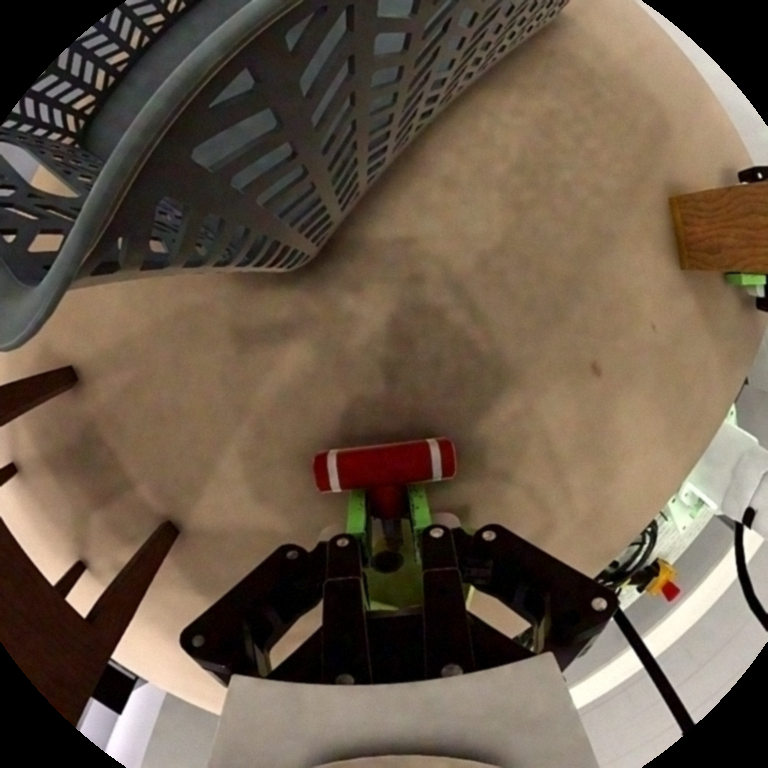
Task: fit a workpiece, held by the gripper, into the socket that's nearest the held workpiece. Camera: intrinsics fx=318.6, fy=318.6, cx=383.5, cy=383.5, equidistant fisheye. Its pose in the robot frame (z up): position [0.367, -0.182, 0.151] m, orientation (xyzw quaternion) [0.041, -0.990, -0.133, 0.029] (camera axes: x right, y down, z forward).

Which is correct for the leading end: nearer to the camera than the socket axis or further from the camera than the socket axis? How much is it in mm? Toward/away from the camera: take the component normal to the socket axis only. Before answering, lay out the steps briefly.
Leading end at (394, 550), socket at (387, 561)
Gap along the axis ≈ 3.0 mm
Pushed straight in, it lands at (395, 554)
Its miss has a component of 5.9 px further from the camera
Scale that way ≈ 1.37 px/mm
Offset = 5.9 / 1.37 = 4.3 mm
Answer: Further, 4.3 mm

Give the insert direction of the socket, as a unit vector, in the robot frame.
[-0.20, 0.98, 0.00]

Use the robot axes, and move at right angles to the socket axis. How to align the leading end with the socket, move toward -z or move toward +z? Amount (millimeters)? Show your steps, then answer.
Move to the right ≈ -4.5 mm, along [-0.98, -0.20, -0.04]
Move further from the camera ≈ -4.3 mm, along [0.04, 0.01, -1.00]
z: -4.5 × -0.04 + -4.3 × -1.0 = 4.5 mm
Answer: +z, 4.5 mm

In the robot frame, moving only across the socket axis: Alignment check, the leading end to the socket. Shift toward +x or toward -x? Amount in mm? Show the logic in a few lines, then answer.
Move to the right ≈ -4.5 mm, along [-0.98, -0.20, -0.04]
Move further from the camera ≈ -4.3 mm, along [0.04, 0.01, -1.00]
x: -4.5 × -0.98 + -4.3 × 0.04 = 4.2 mm
Answer: +x, 4.2 mm

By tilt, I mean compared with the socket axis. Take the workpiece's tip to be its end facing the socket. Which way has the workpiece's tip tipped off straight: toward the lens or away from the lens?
Toward the lens, by 14°.

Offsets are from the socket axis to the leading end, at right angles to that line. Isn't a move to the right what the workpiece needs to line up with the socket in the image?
No

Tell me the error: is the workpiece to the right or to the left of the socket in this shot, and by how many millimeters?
To the right, 4.5 millimeters

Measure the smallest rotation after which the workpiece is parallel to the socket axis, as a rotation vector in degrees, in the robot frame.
[-13, -3, 0]
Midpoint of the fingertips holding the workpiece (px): (388, 498)
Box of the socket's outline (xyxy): [374, 552, 400, 571]
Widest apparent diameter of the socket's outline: 27 px
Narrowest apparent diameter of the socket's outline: 19 px
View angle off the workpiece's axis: 58 deg
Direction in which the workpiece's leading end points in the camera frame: [0.11, 0.99, 0.04]
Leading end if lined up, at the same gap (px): (386, 557)
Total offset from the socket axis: 6.3 mm
